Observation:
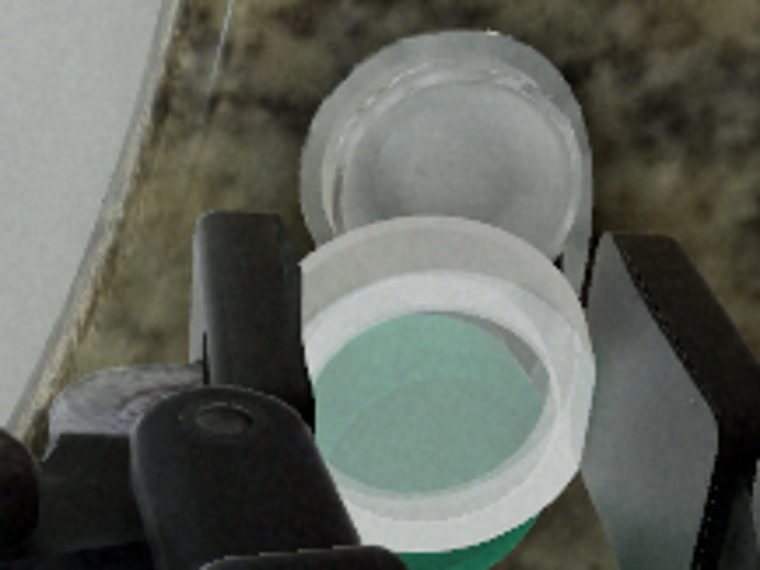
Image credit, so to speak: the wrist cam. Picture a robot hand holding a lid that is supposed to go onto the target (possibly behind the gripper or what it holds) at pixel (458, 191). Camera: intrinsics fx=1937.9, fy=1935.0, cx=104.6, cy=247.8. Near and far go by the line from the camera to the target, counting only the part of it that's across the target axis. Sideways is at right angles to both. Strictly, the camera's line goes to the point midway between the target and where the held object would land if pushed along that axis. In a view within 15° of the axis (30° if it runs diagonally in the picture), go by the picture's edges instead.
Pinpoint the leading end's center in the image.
(416, 367)
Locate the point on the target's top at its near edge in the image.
(396, 89)
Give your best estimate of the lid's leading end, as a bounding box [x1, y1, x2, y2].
[244, 214, 589, 508]
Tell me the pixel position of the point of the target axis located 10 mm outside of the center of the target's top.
(483, 226)
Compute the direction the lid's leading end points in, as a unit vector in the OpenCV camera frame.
[0.01, -0.46, 0.89]
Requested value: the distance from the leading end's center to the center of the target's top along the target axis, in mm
28.7 mm
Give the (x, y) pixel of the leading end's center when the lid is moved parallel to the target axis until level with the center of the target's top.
(353, 249)
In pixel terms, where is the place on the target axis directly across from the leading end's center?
(537, 301)
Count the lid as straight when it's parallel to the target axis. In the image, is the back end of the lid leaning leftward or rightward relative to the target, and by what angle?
Leftward, 7.3°
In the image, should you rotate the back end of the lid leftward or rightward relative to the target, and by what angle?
Rightward, 7.3°
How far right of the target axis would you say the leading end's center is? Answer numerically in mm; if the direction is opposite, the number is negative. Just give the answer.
-12.5
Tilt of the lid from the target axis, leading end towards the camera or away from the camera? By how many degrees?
Towards, 1.7°
